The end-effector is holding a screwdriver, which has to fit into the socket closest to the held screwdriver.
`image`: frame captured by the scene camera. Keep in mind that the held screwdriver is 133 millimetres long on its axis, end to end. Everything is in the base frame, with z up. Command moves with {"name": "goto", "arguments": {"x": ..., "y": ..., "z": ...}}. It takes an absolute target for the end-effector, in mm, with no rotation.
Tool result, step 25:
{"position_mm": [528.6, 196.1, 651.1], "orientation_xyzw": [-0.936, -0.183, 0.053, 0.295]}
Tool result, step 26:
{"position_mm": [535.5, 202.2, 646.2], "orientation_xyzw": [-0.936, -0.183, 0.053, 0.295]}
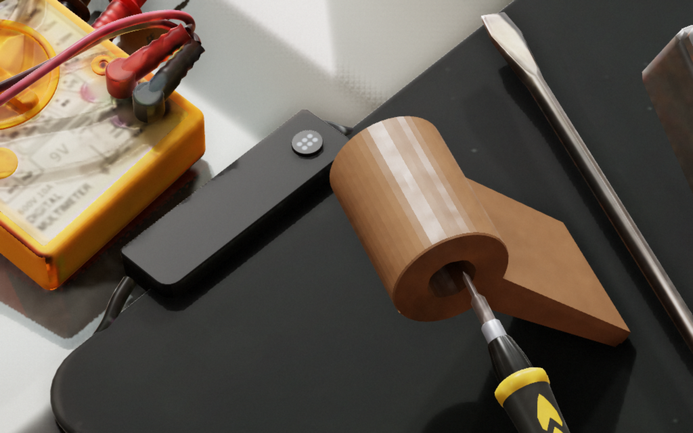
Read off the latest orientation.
[-0.936, -0.183, 0.053, 0.295]
